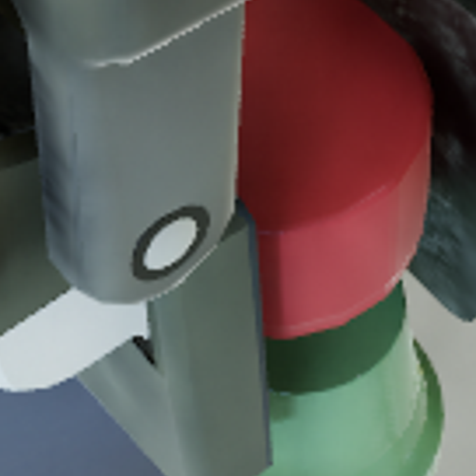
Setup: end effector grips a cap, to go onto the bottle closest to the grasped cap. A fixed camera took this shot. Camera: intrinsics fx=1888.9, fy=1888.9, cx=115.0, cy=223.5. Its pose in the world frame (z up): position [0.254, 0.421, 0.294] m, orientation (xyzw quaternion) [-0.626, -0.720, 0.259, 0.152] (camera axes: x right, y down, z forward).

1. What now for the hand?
Shift the cap 1.4 mm to the right and 1.2 mm toward the viewer. Then guide it straight on.
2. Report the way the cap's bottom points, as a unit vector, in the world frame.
[0.00, 0.01, -1.00]
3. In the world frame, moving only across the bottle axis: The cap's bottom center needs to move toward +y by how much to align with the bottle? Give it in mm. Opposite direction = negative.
1.5
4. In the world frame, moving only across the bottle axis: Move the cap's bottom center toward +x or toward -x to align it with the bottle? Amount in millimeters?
+x, 1.0 mm
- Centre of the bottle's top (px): (298, 302)
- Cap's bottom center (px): (277, 213)
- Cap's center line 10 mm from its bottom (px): (271, 136)
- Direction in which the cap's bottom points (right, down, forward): [0.12, 0.57, 0.82]
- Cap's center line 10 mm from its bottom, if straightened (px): (272, 136)
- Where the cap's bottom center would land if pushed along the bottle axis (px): (281, 290)
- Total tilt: 1°
